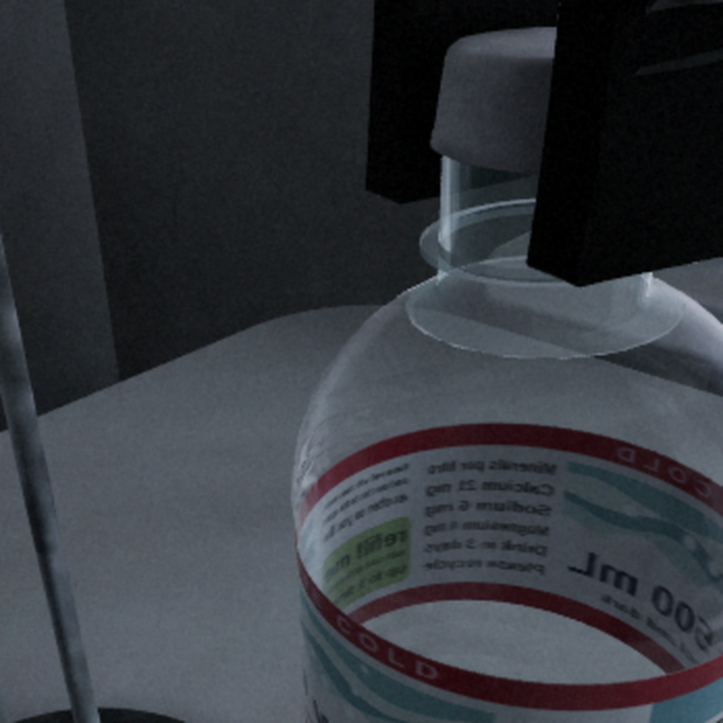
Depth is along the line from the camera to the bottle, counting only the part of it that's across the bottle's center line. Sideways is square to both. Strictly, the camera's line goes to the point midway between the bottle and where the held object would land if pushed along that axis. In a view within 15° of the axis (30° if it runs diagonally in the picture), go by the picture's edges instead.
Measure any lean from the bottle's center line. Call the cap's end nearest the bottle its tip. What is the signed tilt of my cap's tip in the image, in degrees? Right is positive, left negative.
-6°
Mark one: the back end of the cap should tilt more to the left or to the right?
left
